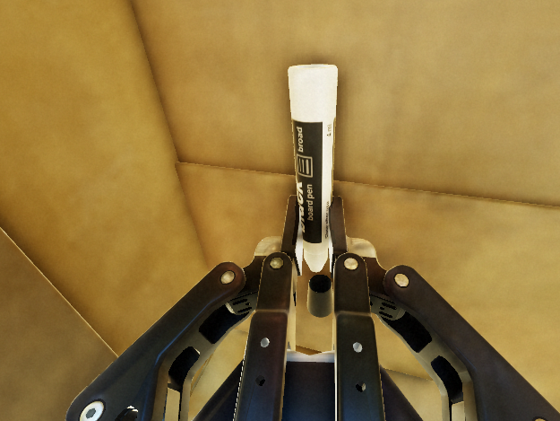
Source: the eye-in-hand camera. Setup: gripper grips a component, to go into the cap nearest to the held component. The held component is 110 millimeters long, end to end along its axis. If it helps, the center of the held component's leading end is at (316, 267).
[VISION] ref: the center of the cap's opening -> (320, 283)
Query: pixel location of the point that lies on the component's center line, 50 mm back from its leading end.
(314, 201)
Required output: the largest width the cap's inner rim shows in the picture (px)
22 px
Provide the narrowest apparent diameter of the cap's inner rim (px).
18 px
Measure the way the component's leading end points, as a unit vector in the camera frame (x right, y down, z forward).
[0.03, 0.82, 0.58]
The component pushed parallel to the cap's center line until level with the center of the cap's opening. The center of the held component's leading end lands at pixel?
(316, 280)
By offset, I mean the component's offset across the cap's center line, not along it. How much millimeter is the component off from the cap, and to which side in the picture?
2.6 mm to the left
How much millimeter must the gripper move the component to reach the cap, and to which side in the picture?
2.6 mm to the right
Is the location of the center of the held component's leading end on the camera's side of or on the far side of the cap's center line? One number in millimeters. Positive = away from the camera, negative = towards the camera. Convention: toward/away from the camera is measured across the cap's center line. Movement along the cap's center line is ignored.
2.3
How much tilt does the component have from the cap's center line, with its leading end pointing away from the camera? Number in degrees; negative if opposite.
2
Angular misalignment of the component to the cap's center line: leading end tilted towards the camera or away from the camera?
away
